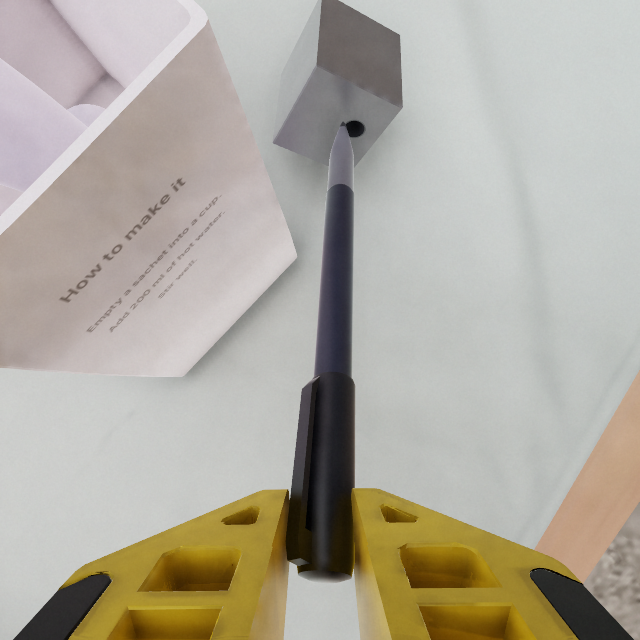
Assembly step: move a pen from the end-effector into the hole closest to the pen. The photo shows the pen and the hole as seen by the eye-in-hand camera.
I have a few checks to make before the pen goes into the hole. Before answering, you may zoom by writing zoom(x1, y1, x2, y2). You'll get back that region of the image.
zoom(290, 50, 440, 200)
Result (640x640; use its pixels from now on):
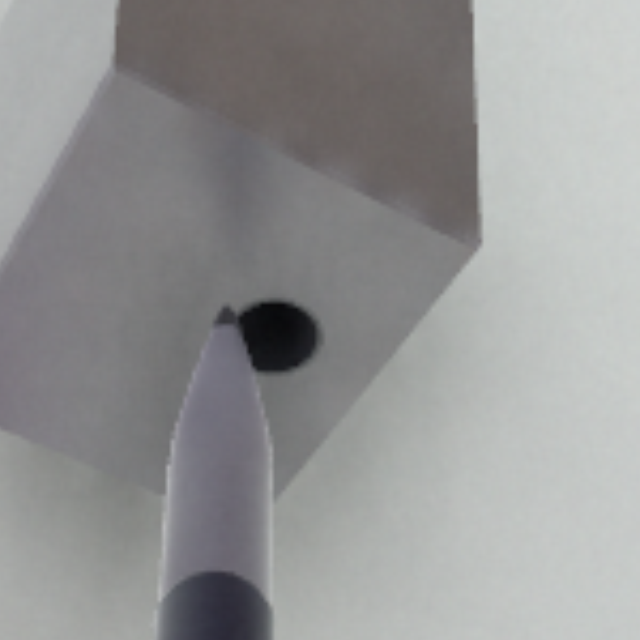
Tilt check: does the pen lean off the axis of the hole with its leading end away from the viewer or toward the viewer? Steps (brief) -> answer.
If it were straight, the pen would be seen about 41° from end-on
It's seen about 30° from end-on
Its back end leans 41 - 30 = 11° toward the viewer, so its leading end points away from the viewer
So: Away
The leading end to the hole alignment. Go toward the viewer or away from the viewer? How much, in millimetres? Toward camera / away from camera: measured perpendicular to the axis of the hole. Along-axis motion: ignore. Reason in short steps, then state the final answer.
Leading end at (227, 308), hole at (273, 337)
Gap along the axis ≈ 2.9 mm
Pushed straight in, it lands at (227, 284)
Its miss has a component of 53.0 px toward the viewer
Scale that way ≈ 9.41 px/mm
Offset = 53.0 / 9.41 = 5.6 mm
So: Away, 5.6 mm
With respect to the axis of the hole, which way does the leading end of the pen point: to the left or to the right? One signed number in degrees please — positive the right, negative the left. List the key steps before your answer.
Leading end at (227, 308)
30 mm back along its center line: (216, 523)
If it were straight, that would be at (215, 581)
The difference has a component of 0.2 px to the left
At about 13.04 px/mm, that's 0.2 / 13.04 = 0.0 mm
Its back end leans asin(0.0 / 30) = 0° that way
So: 0
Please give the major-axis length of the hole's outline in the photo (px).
88 px
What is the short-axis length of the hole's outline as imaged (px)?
70 px
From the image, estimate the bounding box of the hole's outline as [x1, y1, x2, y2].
[229, 302, 317, 372]
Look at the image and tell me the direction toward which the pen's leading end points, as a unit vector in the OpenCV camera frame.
[0.05, -0.79, 0.61]
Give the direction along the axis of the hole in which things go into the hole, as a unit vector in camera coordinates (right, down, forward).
[0.05, -0.89, 0.45]
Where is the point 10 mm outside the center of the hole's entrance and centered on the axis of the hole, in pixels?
(271, 421)
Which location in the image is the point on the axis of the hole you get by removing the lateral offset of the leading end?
(273, 361)
